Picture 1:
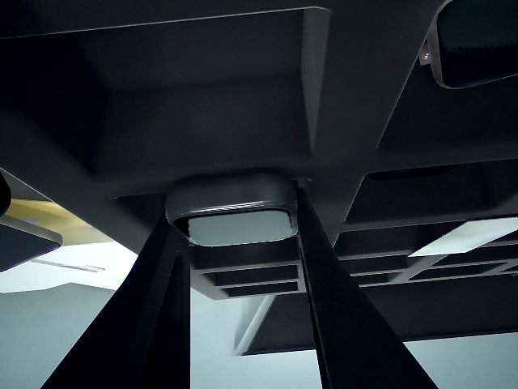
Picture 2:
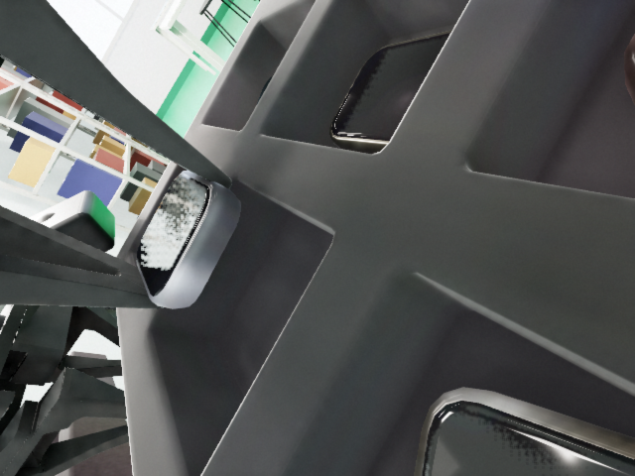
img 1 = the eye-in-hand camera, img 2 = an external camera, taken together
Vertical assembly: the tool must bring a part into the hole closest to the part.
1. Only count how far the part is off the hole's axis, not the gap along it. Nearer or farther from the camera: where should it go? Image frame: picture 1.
farther

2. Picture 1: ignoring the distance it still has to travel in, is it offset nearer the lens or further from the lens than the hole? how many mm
nearer the lens, 24.7 mm

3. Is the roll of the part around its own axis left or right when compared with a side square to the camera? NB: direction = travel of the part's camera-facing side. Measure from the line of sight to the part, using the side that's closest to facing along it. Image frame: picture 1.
Left

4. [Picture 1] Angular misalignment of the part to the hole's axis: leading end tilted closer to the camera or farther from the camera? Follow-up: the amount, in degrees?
Closer, 1 deg
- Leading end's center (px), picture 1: [236, 195]
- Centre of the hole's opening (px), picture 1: [223, 215]
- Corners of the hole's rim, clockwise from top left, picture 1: [111, 198], [311, 179], [304, 227], [161, 241]
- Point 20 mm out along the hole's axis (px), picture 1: [226, 270]
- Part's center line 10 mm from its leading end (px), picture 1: [238, 226]
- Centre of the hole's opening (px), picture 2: [216, 294]
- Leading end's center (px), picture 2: [202, 240]
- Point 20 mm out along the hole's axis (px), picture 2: [138, 272]
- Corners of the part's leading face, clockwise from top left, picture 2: [207, 185], [251, 209], [195, 314], [165, 263]
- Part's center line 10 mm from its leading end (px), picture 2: [172, 228]
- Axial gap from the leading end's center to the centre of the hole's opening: 0.9 mm
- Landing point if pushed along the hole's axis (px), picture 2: [204, 241]
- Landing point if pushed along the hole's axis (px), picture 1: [236, 192]

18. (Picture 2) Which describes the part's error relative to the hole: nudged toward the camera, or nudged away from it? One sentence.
It's nudged away from the camera.

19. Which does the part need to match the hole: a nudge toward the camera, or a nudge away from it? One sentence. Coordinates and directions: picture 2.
It needs a nudge toward the camera.
